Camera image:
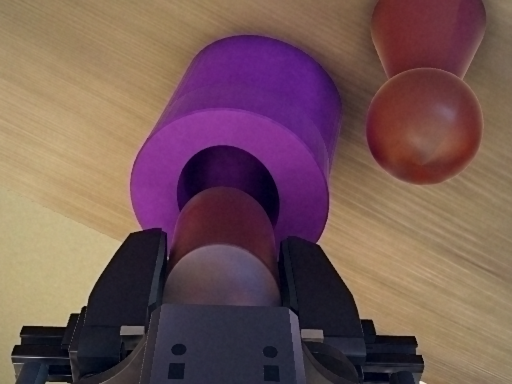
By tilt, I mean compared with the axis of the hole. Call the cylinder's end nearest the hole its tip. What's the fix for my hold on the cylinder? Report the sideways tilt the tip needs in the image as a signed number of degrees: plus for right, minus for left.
6°
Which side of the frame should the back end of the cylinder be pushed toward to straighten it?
Left
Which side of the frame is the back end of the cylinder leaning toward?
Right
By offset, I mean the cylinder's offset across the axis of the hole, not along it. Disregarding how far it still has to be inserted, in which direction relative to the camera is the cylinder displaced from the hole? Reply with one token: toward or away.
away
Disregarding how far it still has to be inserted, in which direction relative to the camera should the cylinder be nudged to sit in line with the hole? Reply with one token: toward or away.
toward
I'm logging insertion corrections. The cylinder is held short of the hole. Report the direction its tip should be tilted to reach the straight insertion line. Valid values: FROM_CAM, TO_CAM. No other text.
TO_CAM
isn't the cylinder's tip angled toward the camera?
no
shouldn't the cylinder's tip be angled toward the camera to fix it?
yes
